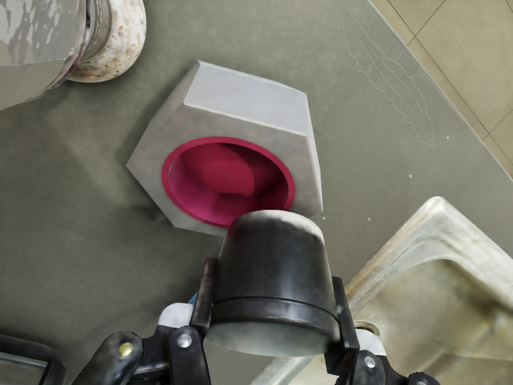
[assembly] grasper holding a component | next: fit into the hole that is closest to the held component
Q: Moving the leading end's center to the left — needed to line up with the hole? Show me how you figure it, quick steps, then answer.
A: Leading end at (274, 236), hole at (228, 190)
Gap along the axis ≈ 6.1 mm
Pushed straight in, it lands at (275, 227)
Its miss has a component of 50.9 px to the right
Scale that way ≈ 1.95 px/mm
Offset = 50.9 / 1.95 = 26.1 mm
Final answer: Yes
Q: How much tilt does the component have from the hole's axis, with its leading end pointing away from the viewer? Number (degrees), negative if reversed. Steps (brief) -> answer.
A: If it were straight, the component would be seen about 56° from end-on
It's seen about 59° from end-on
Its tail end leans 59 - 56 = 3° away from the viewer, so its leading end points toward the viewer
Final answer: -3
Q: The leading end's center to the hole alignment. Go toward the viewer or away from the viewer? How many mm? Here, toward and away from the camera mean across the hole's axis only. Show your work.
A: Leading end at (274, 236), hole at (228, 190)
Gap along the axis ≈ 6.1 mm
Pushed straight in, it lands at (275, 227)
Its miss has a component of 30.8 px away from the viewer
Scale that way ≈ 1.22 px/mm
Offset = 30.8 / 1.22 = 25.2 mm
Final answer: 25.2 mm toward
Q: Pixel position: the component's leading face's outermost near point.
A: (281, 208)
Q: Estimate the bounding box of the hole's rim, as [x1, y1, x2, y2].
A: [167, 142, 288, 225]
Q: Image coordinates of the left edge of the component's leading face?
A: (227, 230)
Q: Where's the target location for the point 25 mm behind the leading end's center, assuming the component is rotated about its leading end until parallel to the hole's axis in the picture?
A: (271, 280)
